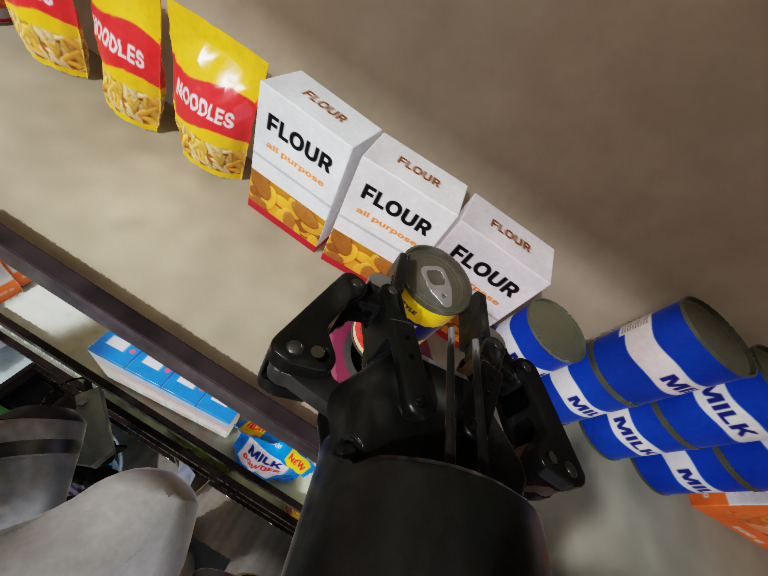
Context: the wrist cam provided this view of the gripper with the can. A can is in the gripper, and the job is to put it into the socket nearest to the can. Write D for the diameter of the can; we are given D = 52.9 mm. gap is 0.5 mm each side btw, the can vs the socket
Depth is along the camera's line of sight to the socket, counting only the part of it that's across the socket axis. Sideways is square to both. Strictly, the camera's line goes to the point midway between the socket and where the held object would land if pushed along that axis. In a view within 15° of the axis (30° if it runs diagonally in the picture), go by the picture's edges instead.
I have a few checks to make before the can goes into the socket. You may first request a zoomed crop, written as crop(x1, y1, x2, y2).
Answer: crop(300, 260, 490, 450)
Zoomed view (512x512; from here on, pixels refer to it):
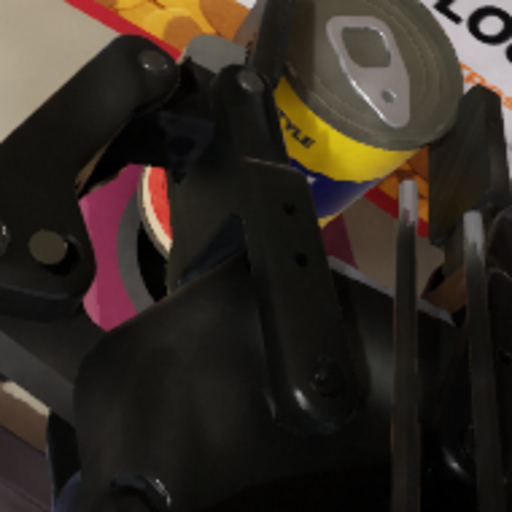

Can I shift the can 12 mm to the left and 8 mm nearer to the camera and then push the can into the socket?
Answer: No. That move goes the wrong way. Shift the can 12 mm to the right and 8 mm nearer to the camera. Then push it straight in.
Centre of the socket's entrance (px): [217, 256]
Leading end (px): [216, 205]
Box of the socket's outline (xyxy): [136, 179, 293, 341]
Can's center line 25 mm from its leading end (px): [250, 171]
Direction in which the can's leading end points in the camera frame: [-0.41, 0.53, 0.74]
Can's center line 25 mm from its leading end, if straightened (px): [249, 170]
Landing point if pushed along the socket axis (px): [207, 214]
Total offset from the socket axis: 14 mm
